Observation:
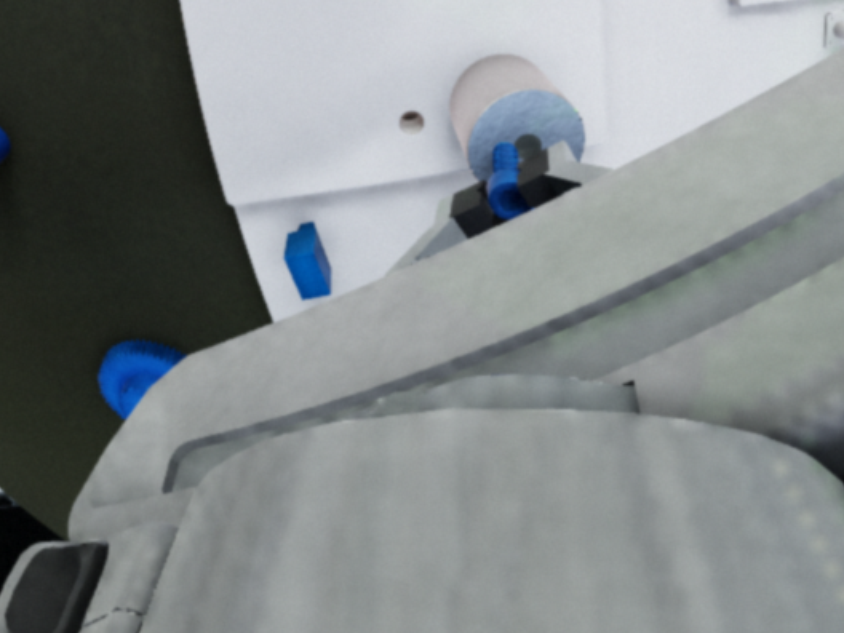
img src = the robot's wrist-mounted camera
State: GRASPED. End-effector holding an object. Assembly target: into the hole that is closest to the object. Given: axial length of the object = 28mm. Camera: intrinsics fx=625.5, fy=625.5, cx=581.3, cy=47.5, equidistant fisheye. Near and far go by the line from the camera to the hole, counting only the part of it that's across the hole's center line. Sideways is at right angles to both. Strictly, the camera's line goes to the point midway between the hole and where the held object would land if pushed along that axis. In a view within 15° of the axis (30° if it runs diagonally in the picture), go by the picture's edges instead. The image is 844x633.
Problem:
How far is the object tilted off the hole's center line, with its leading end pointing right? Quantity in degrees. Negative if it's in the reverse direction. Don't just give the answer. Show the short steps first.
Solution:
Leading end at [505, 153]
20 mm back along its center line: [509, 186]
If it were straight, that would be at [521, 182]
The difference has a component of 12.3 px left
At about 3.53 px/mm, that's 12.3 / 3.53 = 3.5 mm
Its back end leans asin(3.5 / 20) = 10° that way, so its leading end points right
So: 10
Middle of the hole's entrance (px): [527, 146]
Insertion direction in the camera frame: [-0.33, -0.26, 0.91]
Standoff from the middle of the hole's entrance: 1.1 mm
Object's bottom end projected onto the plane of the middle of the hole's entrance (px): [504, 151]
